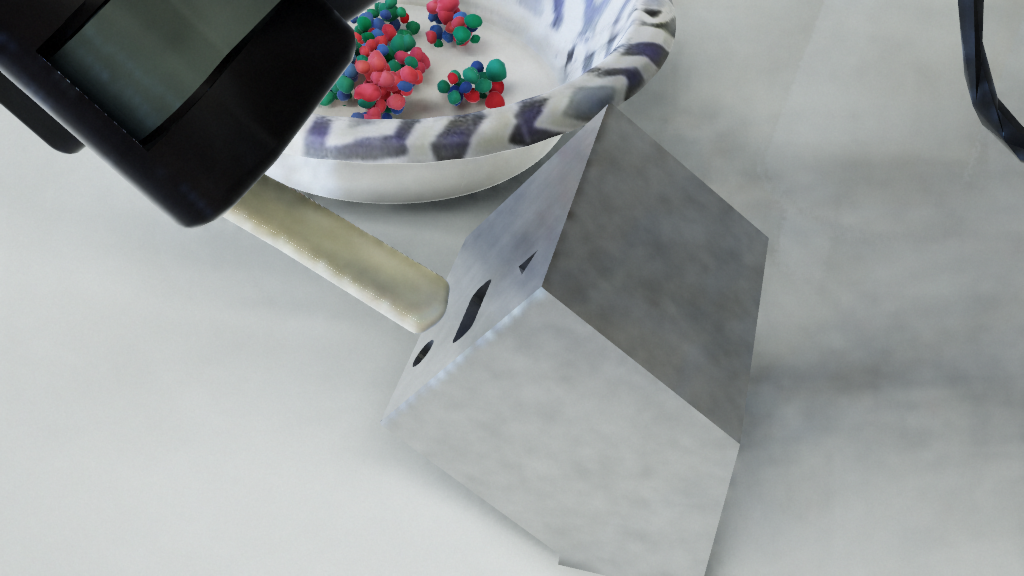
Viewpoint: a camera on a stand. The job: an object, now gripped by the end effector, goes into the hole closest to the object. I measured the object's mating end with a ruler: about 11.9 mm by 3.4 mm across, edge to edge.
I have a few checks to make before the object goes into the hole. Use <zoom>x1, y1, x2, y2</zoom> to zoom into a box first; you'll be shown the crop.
<zoom>230, 150, 550, 470</zoom>
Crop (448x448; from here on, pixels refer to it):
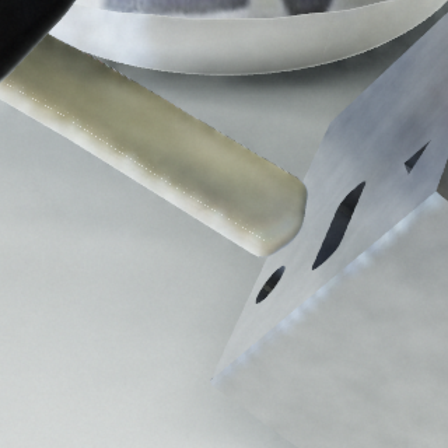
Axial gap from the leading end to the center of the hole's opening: 3.2 mm
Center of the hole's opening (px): (339, 224)
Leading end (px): (300, 229)
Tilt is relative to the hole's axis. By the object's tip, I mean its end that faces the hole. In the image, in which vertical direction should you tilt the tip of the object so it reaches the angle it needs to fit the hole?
Down
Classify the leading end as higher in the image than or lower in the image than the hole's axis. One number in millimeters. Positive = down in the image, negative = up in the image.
+3.3
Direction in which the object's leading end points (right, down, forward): [0.85, 0.52, 0.13]
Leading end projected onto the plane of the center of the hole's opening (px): (321, 245)
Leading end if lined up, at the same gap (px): (318, 208)
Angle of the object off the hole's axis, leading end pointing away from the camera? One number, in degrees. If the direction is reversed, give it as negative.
-7
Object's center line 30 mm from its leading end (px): (84, 98)
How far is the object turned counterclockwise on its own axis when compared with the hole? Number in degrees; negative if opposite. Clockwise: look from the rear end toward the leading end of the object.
-11
